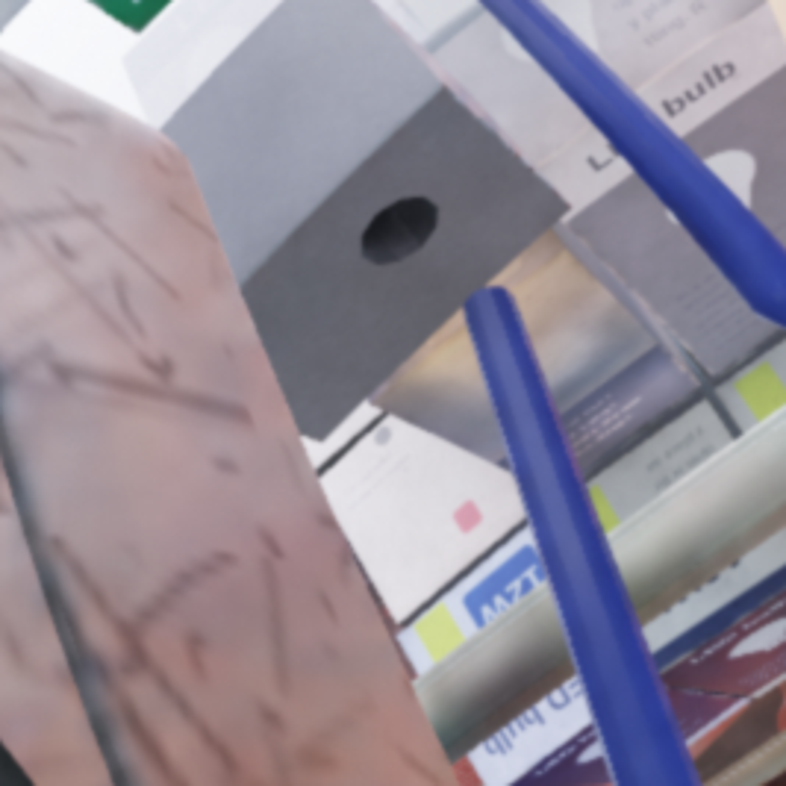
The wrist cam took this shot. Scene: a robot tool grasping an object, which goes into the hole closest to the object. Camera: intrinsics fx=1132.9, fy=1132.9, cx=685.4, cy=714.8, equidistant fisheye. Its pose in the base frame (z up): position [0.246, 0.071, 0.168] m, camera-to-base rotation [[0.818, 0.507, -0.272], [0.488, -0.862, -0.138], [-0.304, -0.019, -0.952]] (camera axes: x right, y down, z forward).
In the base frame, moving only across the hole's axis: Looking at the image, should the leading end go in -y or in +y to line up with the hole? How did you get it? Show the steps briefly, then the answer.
Move right ≈ -3.9 mm, along [0.38, 0.91, -0.17]
Move away from the camera ≈ -0.7 mm, along [-0.06, -0.16, -0.99]
y: -3.9 × 0.91 + -0.7 × -0.16 = -3.4 mm
So: -y
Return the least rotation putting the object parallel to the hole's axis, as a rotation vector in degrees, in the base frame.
[6, 13, 11]
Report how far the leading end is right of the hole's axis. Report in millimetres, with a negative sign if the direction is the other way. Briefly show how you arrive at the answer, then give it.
Leading end at [488, 305], hole at [399, 231]
Gap along the axis ≈ 21.7 mm
Pushed straight in, it lands at [421, 218]
Its miss has a component of 24.7 px right
Scale that way ≈ 6.37 px/mm
Offset = 24.7 / 6.37 = 3.9 mm
So: 3.9
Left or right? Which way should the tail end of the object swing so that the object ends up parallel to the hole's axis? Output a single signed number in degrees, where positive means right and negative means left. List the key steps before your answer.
Leading end at [488, 305]
50 mm back along its center line: [582, 574]
If it were straight, that would be at [680, 557]
The difference has a component of 87.0 px left
At about 7.8 px/mm, that's 87.0 / 7.8 = 11.2 mm
Its tail end leans asin(11.2 / 50) = 13° that way, so its leading end points right
So: 13
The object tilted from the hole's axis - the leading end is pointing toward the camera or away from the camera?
Away
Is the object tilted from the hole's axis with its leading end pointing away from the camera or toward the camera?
Away
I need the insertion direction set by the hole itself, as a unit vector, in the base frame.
[-0.92, 0.38, 0.00]
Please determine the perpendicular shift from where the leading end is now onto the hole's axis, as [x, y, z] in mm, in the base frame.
[-1.4, -3.4, 1.4]
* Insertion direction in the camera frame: [-0.57, -0.80, 0.20]
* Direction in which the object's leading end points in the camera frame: [-0.33, -0.86, 0.38]
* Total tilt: 18°
